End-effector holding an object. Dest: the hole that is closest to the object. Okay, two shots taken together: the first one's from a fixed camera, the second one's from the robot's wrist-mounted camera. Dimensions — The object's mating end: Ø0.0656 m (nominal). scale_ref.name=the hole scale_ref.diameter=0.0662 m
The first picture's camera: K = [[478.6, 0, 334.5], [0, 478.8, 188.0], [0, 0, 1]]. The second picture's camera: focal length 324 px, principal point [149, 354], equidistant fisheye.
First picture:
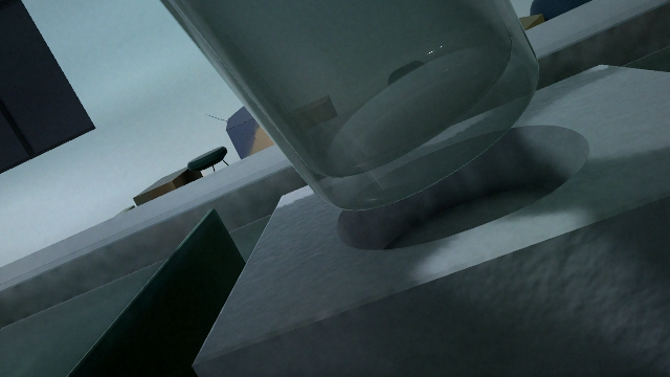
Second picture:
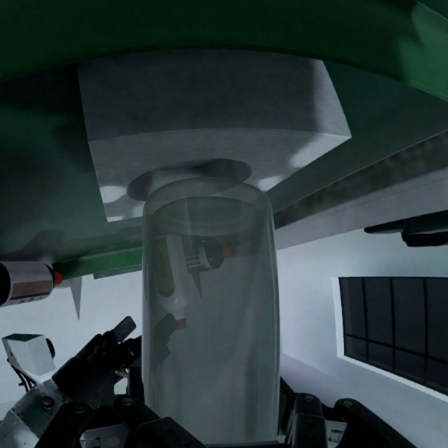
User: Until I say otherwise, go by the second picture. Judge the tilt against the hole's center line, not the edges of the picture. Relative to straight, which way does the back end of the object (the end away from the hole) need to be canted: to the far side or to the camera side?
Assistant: Far side

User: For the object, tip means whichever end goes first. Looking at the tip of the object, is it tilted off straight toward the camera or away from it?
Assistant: Away
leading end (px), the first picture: [420, 129]
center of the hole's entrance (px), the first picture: [450, 179]
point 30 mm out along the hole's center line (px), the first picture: [408, 74]
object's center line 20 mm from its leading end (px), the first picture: [381, 68]
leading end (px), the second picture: [206, 206]
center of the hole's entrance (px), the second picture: [189, 182]
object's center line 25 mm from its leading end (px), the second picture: [208, 250]
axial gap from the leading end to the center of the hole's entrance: 14.4 mm
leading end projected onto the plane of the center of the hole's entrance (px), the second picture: [201, 180]
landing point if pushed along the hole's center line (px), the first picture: [439, 176]
